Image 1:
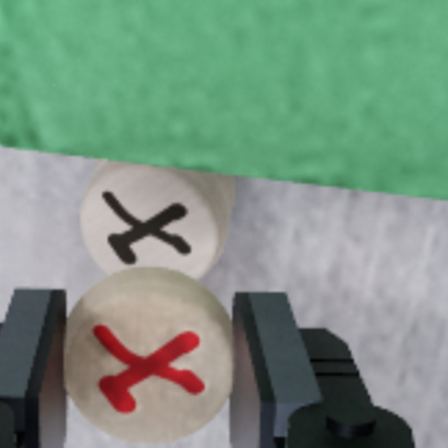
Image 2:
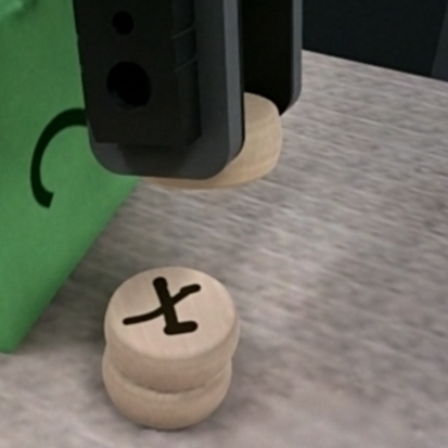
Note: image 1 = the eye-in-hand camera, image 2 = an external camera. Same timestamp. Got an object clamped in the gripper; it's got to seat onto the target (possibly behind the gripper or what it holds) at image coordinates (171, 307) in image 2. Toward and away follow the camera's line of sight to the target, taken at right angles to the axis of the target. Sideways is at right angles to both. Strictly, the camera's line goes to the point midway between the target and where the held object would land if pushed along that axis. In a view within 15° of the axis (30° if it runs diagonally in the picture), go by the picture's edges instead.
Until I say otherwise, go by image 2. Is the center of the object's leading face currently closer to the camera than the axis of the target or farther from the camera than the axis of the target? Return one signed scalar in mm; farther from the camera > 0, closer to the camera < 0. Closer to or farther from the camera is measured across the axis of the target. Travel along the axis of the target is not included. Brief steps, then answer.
Image 2: leading end at (204, 167), target at (171, 307)
Image 1: leading end at (148, 340), target at (146, 233)
Let g be the gap along the axis, d the offset away from image 2's camera, and s the offset to the right in image 2
s ≈ 5.3 mm
In image 2 it looks 22.9 mm out along the axis: 0.71 g + 0.71 d - 0.02 s = 22.9
In image 1 it looks 12.9 mm out along the axis: 0.52 g - 0.64 d + 0.56 s = 12.9
Solving: g = 26.4 mm, d = 6.0 mm
Answer: 6.0

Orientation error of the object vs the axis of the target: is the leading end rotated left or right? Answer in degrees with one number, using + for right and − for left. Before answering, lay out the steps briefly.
Leading end at (204, 167)
10 mm back along its center line: (203, 107)
If it were straight, that would be at (205, 114)
The difference has a component of 2.2 px left
At about 6.38 px/mm, that's 2.2 / 6.38 = 0.3 mm
Its rear end leans asin(0.3 / 10) = 2° that way, so its leading end points right
Answer: 2

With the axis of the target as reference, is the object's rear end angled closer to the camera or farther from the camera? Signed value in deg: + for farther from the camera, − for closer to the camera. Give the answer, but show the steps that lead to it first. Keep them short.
If it were straight, the object would be seen about 54° from end-on
It's seen about 71° from end-on
Its rear end leans 71 - 54 = 17° farther from the camera, so its leading end points closer to the camera
Answer: 17
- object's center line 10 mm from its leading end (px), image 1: (148, 371)
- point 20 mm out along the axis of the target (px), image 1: (110, 294)
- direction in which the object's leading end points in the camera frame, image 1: [0.06, -0.37, 0.93]
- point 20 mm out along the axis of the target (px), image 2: (171, 221)
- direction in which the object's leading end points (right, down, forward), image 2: [0.07, 0.89, 0.45]
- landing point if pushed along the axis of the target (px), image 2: (200, 284)
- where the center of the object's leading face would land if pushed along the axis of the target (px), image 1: (192, 253)

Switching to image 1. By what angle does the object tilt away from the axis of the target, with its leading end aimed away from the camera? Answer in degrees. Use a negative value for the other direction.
14

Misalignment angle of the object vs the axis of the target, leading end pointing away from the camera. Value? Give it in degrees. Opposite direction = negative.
14
